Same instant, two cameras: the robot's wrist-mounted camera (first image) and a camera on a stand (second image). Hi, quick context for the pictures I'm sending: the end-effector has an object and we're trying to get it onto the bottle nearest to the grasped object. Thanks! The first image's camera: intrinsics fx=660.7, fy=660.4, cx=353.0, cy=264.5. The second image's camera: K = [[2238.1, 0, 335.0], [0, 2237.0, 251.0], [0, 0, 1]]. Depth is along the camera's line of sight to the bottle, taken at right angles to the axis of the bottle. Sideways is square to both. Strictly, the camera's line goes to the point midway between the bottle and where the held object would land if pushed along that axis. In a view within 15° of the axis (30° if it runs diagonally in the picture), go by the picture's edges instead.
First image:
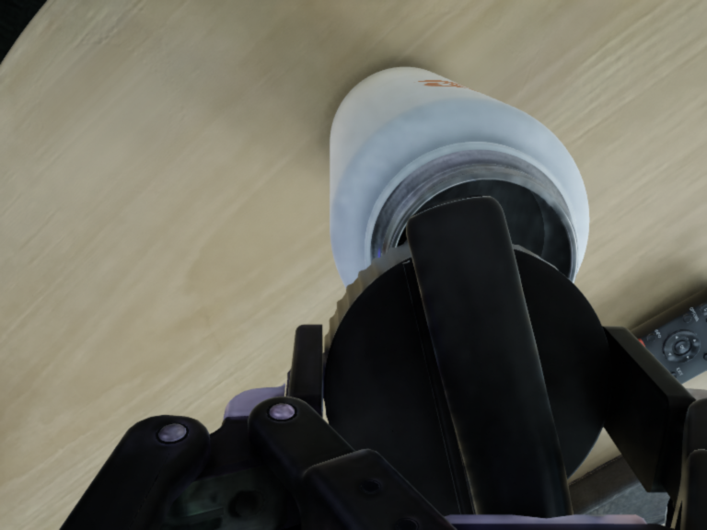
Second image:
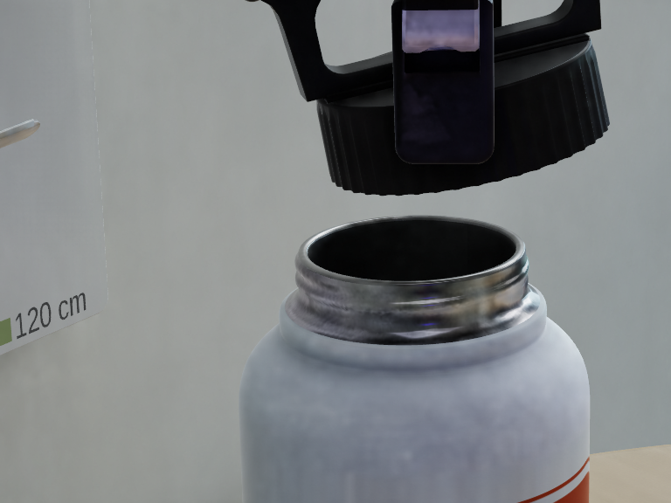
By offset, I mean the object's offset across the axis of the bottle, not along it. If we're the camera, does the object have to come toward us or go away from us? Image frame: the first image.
toward us
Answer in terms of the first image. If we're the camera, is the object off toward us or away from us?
away from us
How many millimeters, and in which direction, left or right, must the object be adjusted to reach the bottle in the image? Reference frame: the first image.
18.7 mm, right
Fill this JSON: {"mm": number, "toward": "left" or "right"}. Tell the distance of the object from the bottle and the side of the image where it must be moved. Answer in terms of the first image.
{"mm": 18.7, "toward": "right"}
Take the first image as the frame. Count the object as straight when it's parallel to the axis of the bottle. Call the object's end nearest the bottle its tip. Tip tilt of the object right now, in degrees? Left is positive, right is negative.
+4°
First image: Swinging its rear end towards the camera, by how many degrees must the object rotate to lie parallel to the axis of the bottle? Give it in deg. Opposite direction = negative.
-9
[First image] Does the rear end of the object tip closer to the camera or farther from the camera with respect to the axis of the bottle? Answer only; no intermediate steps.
Closer
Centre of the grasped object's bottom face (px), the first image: (453, 360)
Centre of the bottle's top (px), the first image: (482, 267)
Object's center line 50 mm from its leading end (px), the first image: (500, 441)
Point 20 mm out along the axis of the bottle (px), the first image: (499, 293)
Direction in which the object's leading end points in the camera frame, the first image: [-0.03, -0.16, 0.99]
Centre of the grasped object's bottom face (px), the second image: (469, 149)
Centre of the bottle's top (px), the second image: (411, 246)
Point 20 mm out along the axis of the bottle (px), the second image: (409, 170)
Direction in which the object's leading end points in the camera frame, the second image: [0.21, 0.94, 0.29]
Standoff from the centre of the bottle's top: 28.8 mm
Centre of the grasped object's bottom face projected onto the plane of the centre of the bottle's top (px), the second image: (470, 262)
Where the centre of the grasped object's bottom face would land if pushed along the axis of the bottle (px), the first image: (436, 315)
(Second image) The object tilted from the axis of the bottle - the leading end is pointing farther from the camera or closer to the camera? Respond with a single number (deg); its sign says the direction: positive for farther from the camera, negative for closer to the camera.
0
